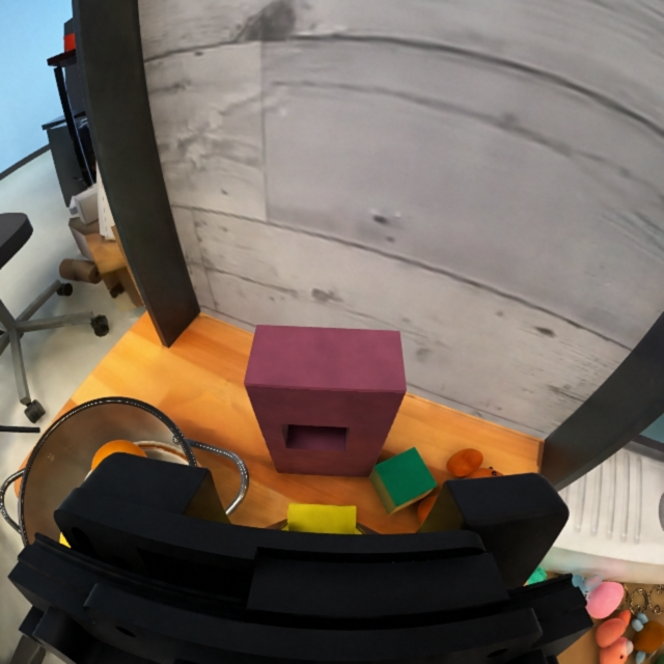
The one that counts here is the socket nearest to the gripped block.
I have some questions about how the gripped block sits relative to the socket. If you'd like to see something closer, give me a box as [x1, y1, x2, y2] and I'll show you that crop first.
[250, 420, 410, 580]
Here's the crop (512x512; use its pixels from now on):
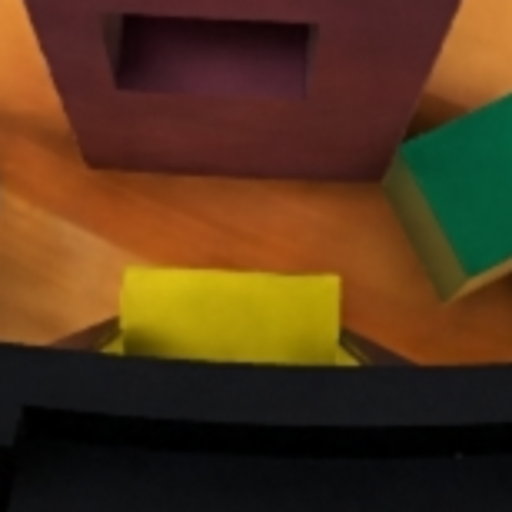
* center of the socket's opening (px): (209, 60)
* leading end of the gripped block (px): (234, 279)
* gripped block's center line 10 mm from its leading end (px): (231, 344)
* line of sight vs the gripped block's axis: 85°
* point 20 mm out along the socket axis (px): (202, 180)

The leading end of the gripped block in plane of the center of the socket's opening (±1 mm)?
no
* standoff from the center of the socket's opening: 0.0347 m
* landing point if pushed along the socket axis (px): (244, 67)

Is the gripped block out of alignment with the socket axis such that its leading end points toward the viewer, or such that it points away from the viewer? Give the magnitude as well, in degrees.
toward, 6°

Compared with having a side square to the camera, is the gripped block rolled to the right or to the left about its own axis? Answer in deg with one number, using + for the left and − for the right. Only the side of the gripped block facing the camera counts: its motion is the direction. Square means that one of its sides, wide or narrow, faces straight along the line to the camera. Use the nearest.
+2

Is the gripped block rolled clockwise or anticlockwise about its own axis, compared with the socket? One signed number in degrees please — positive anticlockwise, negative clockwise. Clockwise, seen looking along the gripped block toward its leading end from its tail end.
+1
